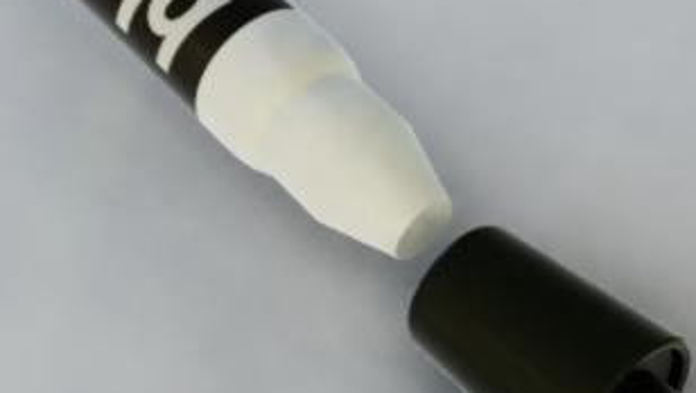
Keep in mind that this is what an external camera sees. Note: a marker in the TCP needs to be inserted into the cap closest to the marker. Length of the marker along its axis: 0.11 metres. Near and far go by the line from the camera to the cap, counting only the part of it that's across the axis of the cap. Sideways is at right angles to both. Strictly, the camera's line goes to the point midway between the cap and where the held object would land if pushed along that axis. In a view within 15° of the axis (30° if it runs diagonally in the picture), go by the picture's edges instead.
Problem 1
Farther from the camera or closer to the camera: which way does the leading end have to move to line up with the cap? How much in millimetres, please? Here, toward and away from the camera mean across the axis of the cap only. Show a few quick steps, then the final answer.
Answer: Leading end at (424, 230), cap at (460, 287)
Gap along the axis ≈ 5.7 mm
Pushed straight in, it lands at (462, 259)
Its miss has a component of 15.0 px closer to the camera
Scale that way ≈ 4.54 px/mm
Offset = 15.0 / 4.54 = 3.3 mm
Answer: Farther, 3.3 mm
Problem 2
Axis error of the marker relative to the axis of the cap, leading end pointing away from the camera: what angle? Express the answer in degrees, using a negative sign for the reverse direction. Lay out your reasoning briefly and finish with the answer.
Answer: Leading end at (424, 230)
30 mm back along its center line: (249, 64)
If it were straight, that would be at (247, 96)
The difference has a component of 20.6 px closer to the camera
At about 5.56 px/mm, that's 20.6 / 5.56 = 3.7 mm
Its rear end leans asin(3.7 / 30) = 7° that way, so its leading end points farther from the camera
Answer: 7
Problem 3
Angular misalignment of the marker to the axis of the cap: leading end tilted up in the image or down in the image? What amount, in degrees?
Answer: Down, 6 degrees
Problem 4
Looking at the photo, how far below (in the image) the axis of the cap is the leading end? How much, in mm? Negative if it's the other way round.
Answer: -2.4
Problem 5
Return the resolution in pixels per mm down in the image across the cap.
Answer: 9.6
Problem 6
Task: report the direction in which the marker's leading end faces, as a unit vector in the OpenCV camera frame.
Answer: [0.64, 0.62, -0.45]
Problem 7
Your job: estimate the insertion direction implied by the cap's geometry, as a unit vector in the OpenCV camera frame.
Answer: [0.66, 0.50, -0.56]
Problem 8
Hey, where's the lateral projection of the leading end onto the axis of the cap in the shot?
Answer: (423, 258)
